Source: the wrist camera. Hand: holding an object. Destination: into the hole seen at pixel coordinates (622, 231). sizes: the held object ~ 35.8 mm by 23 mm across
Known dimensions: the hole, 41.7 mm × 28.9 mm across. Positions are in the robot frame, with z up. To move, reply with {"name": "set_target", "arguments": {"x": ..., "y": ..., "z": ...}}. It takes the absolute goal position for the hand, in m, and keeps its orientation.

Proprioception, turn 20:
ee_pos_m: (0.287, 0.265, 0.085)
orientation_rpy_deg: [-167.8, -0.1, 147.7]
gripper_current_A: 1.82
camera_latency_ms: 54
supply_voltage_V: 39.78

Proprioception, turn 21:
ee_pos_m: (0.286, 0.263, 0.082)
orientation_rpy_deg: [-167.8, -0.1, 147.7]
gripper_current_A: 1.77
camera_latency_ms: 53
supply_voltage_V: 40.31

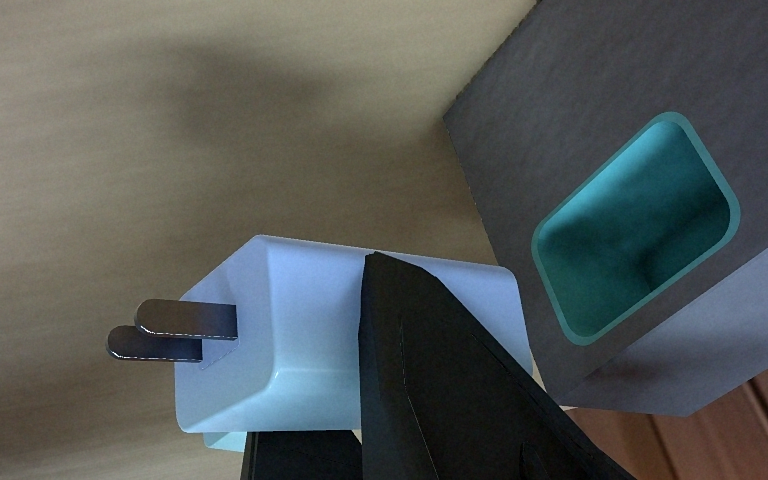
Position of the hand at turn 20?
(0.287, 0.265, 0.085)
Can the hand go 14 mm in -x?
{"name": "set_target", "arguments": {"x": 0.272, "y": 0.263, "z": 0.082}}
